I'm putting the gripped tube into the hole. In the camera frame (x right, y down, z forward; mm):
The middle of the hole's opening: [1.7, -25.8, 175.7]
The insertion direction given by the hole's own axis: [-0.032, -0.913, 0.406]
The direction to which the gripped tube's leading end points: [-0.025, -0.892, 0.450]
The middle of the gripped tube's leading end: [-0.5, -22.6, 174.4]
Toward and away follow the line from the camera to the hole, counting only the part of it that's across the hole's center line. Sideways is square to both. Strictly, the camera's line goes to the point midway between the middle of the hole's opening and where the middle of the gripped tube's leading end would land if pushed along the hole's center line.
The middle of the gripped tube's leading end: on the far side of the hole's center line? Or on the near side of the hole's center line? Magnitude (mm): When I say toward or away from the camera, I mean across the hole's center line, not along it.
0 mm

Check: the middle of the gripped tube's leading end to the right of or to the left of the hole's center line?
Left

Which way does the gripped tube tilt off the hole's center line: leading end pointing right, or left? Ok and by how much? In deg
0°
